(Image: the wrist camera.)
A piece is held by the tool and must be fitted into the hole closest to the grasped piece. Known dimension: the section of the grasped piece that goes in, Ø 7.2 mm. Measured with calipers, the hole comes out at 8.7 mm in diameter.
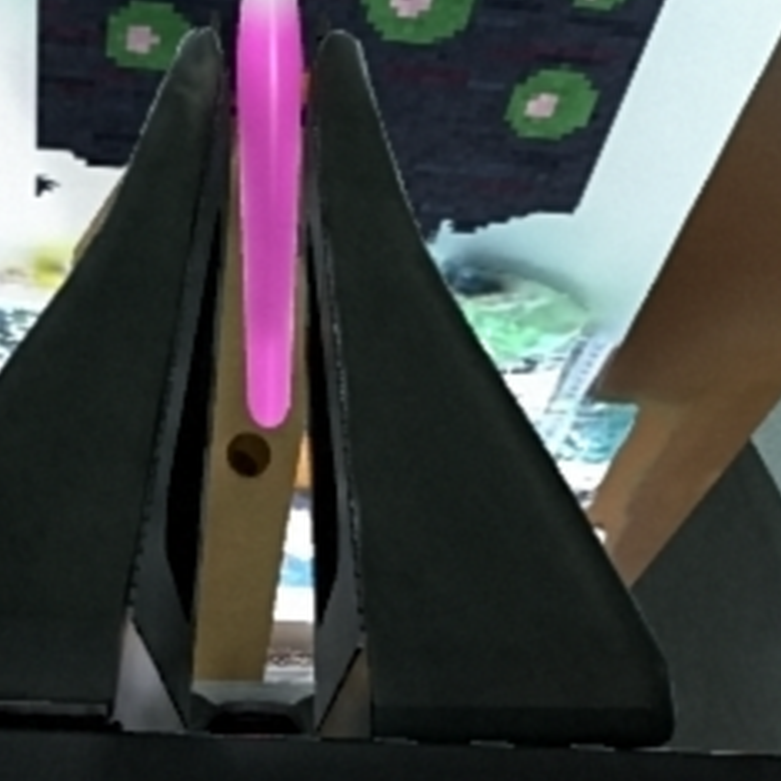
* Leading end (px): [268, 410]
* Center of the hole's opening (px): [248, 454]
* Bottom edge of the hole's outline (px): [248, 477]
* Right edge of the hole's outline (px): [271, 455]
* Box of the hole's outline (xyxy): [226, 431, 271, 477]
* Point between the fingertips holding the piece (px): [268, 62]
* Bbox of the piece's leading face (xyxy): [250, 393, 287, 428]
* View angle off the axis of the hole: 15°
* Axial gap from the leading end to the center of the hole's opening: 24 mm
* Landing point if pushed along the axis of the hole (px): [247, 442]
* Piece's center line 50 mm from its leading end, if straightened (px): [330, 321]
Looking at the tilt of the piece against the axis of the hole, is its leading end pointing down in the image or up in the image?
Down
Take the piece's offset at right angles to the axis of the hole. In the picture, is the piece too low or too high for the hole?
It's too high in the picture.
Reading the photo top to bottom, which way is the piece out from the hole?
Toward the top
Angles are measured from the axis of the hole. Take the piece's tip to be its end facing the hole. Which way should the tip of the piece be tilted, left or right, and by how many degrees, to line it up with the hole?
Left, 10 degrees
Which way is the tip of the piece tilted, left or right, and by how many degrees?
Right, 10 degrees
